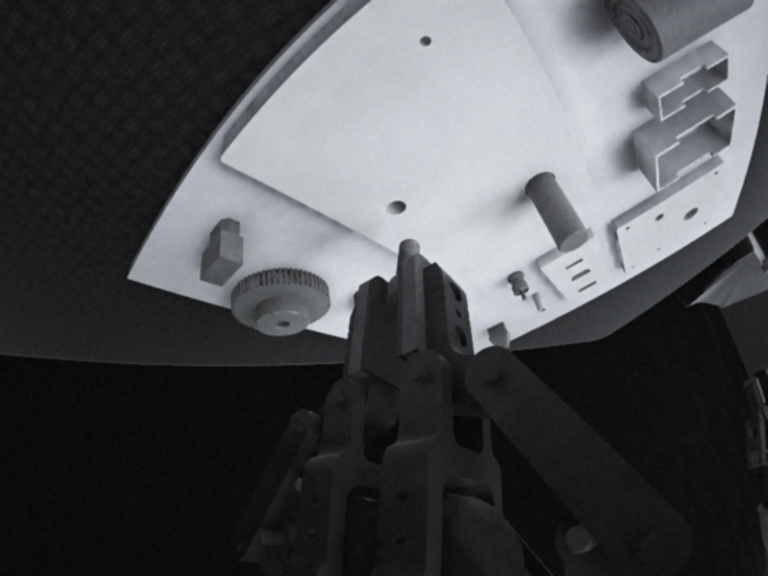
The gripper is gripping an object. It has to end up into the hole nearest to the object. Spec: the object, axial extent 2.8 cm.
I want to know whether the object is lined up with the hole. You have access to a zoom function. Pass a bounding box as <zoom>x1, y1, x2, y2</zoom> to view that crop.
<zoom>330, 150, 460, 280</zoom>
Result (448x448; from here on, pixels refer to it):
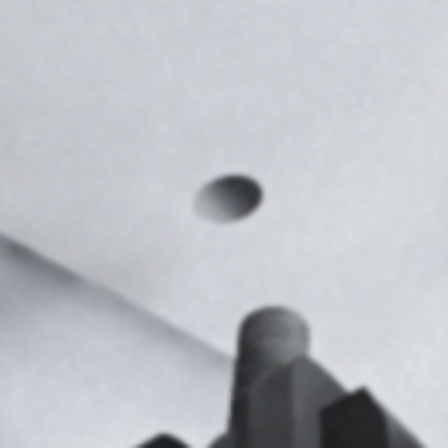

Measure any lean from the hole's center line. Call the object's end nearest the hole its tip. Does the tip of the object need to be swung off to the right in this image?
No.

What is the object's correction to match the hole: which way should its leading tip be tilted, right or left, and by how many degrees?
Left, 15 degrees

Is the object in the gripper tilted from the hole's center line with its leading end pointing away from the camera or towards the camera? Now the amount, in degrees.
Away, 15°

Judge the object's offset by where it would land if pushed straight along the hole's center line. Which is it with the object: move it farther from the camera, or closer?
Move it farther from the camera, 6 mm.

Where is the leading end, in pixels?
(274, 331)

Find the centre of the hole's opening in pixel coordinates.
(227, 201)

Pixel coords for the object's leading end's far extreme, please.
(280, 357)

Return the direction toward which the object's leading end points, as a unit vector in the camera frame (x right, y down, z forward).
[0.11, -0.76, 0.64]

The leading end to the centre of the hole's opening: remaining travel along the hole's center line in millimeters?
25 mm

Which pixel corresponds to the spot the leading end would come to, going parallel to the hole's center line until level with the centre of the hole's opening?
(224, 171)
